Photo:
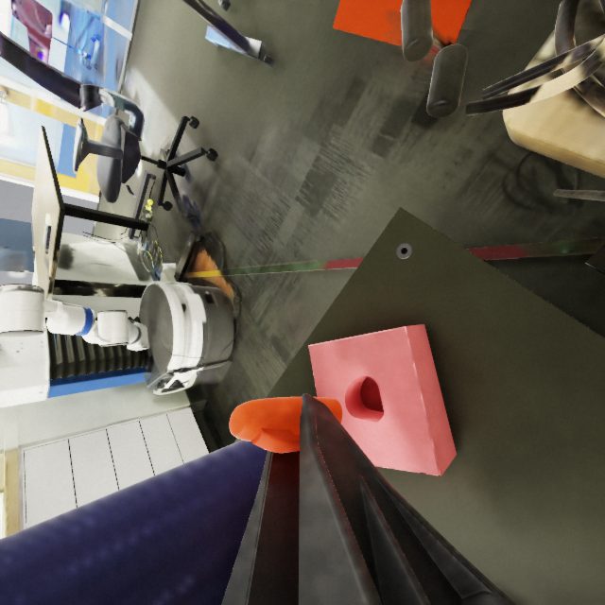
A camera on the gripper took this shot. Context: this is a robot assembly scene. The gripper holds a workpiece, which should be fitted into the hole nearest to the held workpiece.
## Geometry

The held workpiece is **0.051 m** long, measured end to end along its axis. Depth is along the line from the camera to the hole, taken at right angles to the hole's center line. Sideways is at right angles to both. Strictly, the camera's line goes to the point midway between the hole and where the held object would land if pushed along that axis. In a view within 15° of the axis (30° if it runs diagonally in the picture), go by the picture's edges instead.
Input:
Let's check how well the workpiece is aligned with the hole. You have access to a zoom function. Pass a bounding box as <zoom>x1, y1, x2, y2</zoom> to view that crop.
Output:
<zoom>190, 370, 420, 600</zoom>
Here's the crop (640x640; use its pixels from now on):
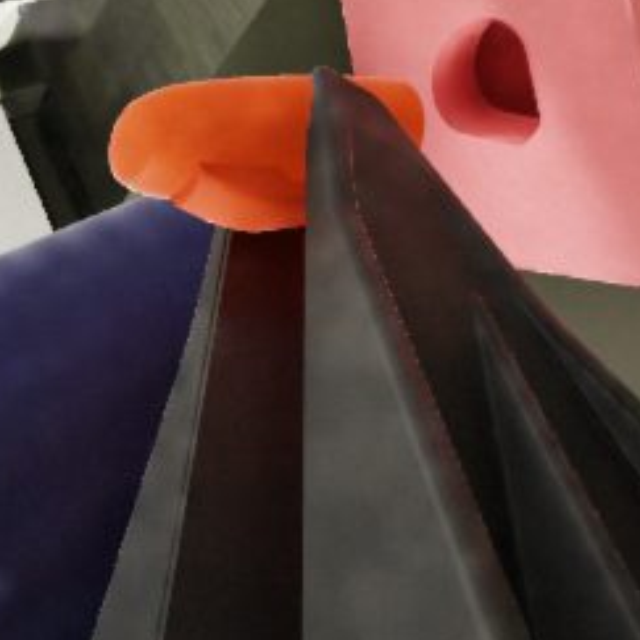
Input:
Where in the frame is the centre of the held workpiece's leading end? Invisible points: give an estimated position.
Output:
(383, 143)
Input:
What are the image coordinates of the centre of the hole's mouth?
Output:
(482, 81)
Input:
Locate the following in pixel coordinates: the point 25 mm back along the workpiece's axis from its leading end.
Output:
(276, 144)
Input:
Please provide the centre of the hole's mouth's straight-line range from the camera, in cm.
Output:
16.0 cm
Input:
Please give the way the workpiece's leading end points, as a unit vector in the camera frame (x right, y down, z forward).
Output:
[0.71, 0.27, 0.65]
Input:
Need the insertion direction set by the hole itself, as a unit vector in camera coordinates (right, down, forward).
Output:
[0.67, 0.02, 0.74]
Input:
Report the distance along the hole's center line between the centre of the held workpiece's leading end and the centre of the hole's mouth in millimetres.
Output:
22.1 mm
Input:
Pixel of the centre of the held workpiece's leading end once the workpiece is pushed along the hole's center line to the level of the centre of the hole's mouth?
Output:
(452, 109)
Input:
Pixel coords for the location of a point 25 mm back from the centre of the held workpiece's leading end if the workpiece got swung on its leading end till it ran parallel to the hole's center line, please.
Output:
(281, 191)
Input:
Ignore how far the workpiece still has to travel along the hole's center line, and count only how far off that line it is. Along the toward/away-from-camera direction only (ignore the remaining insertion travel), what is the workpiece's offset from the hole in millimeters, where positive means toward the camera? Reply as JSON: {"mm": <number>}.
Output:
{"mm": -9.3}
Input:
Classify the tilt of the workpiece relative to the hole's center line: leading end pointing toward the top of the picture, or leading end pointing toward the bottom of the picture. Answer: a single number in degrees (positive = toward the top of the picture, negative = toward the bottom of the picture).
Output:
-15
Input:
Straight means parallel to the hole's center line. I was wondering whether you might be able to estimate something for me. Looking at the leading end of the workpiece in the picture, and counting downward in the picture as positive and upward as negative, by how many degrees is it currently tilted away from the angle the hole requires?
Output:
+15°
